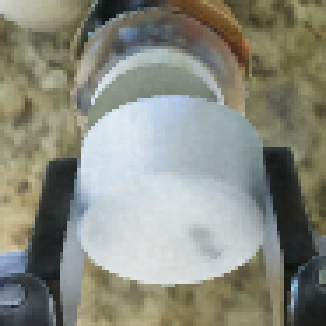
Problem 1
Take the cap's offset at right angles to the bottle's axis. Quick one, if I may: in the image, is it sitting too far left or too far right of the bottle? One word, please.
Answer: right

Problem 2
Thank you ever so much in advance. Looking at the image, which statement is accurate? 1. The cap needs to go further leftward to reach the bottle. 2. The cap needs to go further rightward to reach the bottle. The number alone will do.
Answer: 1

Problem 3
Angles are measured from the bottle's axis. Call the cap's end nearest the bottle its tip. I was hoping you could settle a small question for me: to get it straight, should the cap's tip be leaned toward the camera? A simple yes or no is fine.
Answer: No

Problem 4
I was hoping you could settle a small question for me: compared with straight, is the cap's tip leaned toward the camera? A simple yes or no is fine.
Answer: Yes
